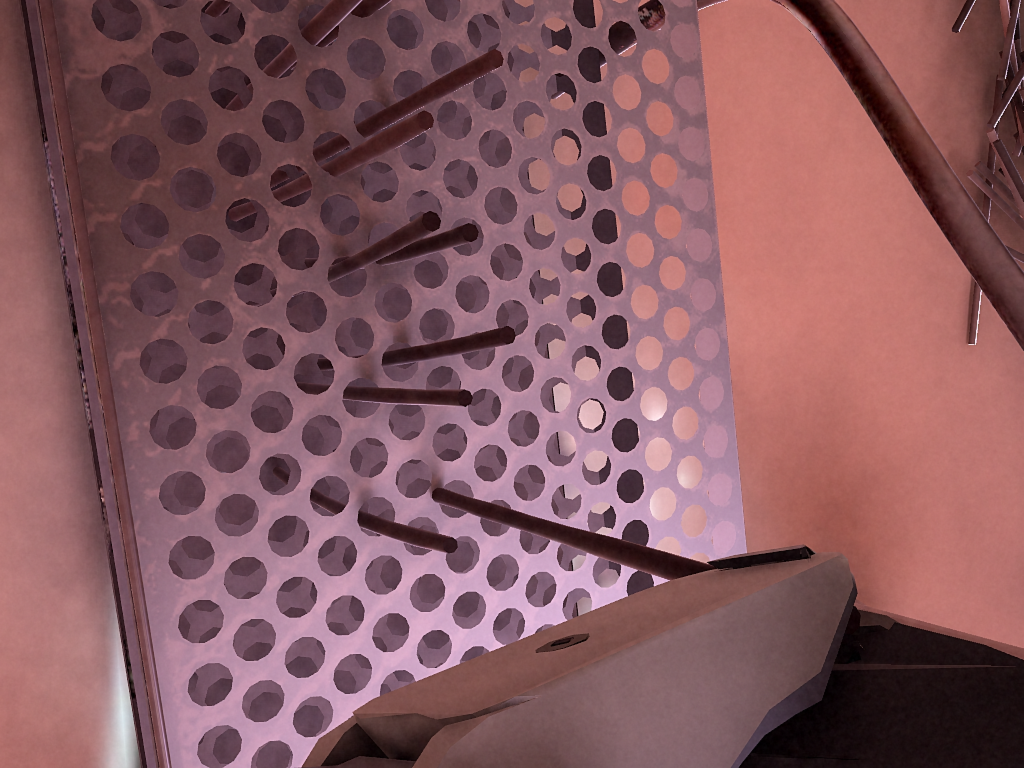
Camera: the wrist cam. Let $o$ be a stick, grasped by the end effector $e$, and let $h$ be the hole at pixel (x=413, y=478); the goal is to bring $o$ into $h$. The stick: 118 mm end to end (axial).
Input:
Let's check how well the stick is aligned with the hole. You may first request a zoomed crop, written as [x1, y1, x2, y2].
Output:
[350, 380, 530, 560]
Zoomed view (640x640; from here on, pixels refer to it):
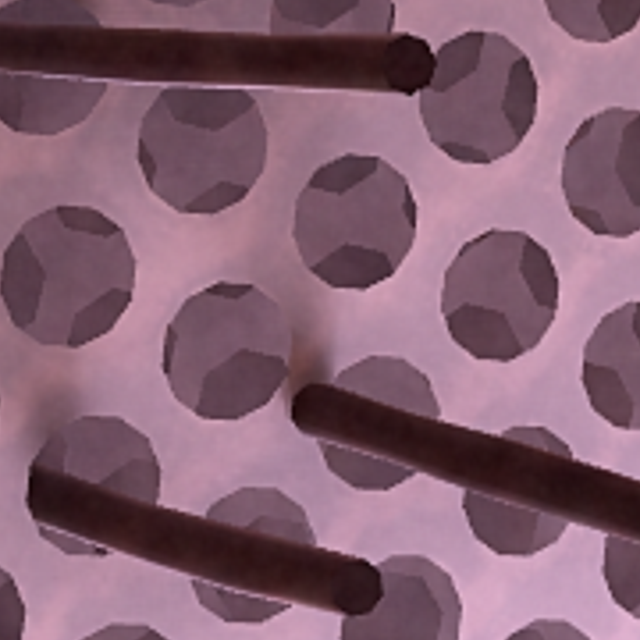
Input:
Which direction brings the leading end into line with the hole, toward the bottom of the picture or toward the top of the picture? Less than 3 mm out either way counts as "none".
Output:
none
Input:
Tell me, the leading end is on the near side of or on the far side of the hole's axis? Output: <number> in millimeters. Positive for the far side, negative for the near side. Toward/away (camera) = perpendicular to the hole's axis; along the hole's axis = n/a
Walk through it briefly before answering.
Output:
Leading end at [316, 410], hole at [227, 351]
Gap along the axis ≈ 0.3 mm
Pushed straight in, it lands at [313, 409]
Its miss has a component of 99.4 px to the far side
Scale that way ≈ 15.64 px/mm
Offset = 99.4 / 15.64 = 6.4 mm
Final answer: +6.4
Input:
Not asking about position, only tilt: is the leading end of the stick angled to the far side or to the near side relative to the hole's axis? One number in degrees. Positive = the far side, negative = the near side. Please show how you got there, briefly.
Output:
Leading end at [316, 410]
30 mm back along its center line: [507, 468]
If it were straight, that would be at [571, 485]
The difference has a component of 63.9 px to the near side
At about 17.22 px/mm, that's 63.9 / 17.22 = 3.7 mm
Its rear end leans asin(3.7 / 30) = 7° that way, so its leading end points to the far side
Final answer: +7
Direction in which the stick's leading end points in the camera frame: [-0.39, 0.01, 0.92]
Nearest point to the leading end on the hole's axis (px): [229, 352]
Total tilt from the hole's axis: 7°
